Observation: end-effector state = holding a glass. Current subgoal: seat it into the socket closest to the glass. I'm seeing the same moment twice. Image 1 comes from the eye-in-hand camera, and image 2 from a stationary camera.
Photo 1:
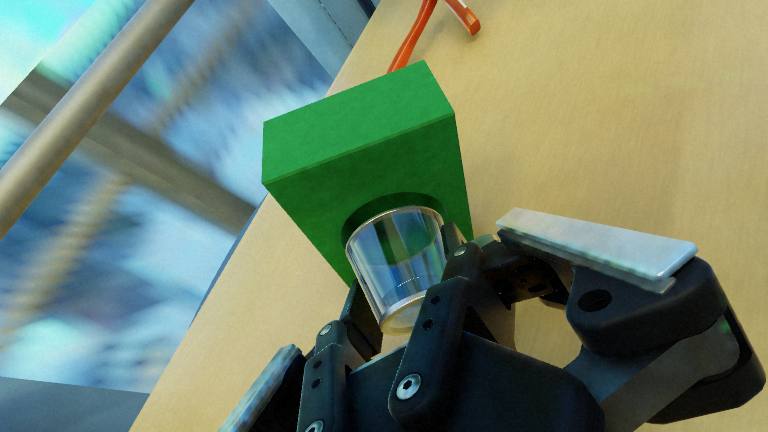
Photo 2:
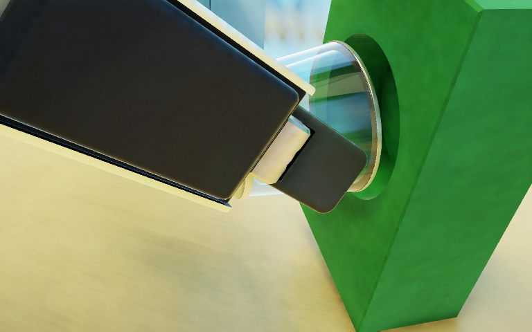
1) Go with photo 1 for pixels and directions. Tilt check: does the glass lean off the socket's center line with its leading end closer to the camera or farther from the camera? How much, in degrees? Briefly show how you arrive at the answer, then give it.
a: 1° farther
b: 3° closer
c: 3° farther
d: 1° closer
Leading end at (395, 239)
30 mm back along its center line: (416, 294)
If it were straight, that would be at (410, 294)
The difference has a component of 1.8 px farther from the camera
At about 1.05 px/mm, that's 1.8 / 1.05 = 1.7 mm
Its tail end leans asin(1.7 / 30) = 3° that way, so its leading end points closer to the camera
Final answer: b

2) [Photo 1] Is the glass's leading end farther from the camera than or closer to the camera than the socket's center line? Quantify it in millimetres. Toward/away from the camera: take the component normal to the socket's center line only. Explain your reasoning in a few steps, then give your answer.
Photo 1: leading end at (395, 239), socket at (395, 231)
Photo 2: leading end at (343, 117), socket at (358, 117)
Let g be the gap along the axis, d the offset away from photo 1's camera, and s the offset to the right in photo 1
s ≈ -1.1 mm
In photo 1 it looks 4.0 mm out along the axis: 0.8 g + 0.6 d = 4.0
In photo 2 it looks -0.5 mm across the axis (down is positive): 0.73 d + 0.68 s = -0.5
Solving: g = 4.7 mm, d = 0.3 mm
Final answer: farther, 0.3 mm

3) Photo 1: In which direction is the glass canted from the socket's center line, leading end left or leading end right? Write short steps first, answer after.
Leading end at (395, 239)
30 mm back along its center line: (416, 294)
If it were straight, that would be at (410, 294)
The difference has a component of 6.0 px right
At about 2.31 px/mm, that's 6.0 / 2.31 = 2.6 mm
Its tail end leans asin(2.6 / 30) = 5° that way, so its leading end points left
Final answer: left

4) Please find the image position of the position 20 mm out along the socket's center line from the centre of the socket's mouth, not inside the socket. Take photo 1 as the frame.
(404, 264)

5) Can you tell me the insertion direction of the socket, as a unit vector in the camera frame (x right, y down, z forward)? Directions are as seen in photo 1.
[-0.20, -0.75, 0.64]

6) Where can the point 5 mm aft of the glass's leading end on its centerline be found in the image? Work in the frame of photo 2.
(329, 119)

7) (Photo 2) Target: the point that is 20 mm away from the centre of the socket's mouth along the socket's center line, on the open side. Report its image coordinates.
(300, 121)

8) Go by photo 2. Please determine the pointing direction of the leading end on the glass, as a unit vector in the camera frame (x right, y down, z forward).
[0.94, -0.18, 0.29]

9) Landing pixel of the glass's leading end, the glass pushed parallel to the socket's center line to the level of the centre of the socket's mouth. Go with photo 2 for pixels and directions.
(356, 116)

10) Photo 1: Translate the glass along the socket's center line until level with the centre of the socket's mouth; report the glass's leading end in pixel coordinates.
(393, 231)

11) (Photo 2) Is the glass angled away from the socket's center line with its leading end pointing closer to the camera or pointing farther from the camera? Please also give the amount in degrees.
farther, 1°

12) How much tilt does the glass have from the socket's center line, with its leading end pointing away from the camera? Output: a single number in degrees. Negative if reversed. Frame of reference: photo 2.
1
